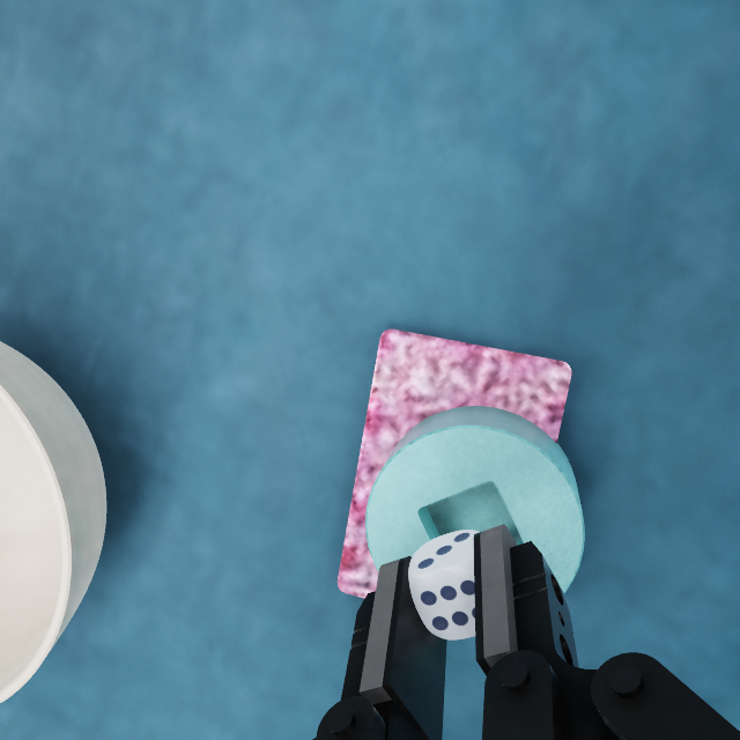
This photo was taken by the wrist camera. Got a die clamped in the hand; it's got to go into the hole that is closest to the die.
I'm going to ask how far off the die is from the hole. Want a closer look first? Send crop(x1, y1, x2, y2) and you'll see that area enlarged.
crop(380, 440, 570, 630)
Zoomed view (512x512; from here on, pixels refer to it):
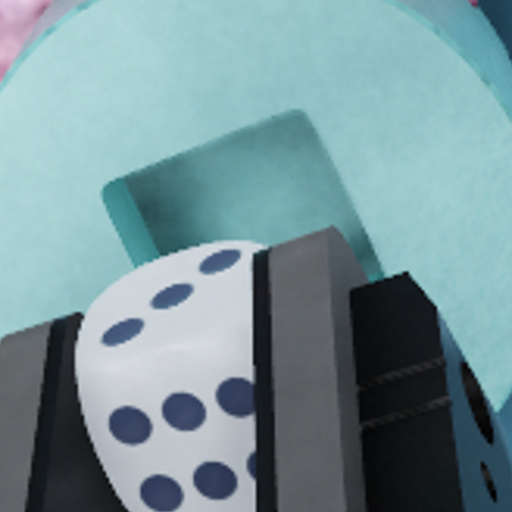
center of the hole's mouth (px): [247, 246]
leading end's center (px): [221, 330]
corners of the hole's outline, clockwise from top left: [94, 186], [305, 102], [402, 307], [191, 385]
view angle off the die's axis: 31 degrees
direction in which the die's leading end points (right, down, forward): [0.20, -0.28, 0.94]
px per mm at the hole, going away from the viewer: 9.7
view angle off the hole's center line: 22 degrees
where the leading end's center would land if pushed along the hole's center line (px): [237, 243]

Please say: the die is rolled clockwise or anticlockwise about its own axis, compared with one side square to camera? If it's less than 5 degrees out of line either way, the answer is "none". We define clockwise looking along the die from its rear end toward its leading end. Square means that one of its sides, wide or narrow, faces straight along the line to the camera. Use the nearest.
anticlockwise

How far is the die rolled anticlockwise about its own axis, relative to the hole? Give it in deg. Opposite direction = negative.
-3

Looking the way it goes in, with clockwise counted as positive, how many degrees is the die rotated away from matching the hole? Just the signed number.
+3

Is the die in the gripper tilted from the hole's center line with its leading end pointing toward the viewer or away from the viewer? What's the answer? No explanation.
toward

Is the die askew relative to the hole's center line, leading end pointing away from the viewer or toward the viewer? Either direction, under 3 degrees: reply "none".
toward

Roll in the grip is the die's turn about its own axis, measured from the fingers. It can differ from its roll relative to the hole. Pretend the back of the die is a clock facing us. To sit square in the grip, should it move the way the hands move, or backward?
It should move backward, 2°.
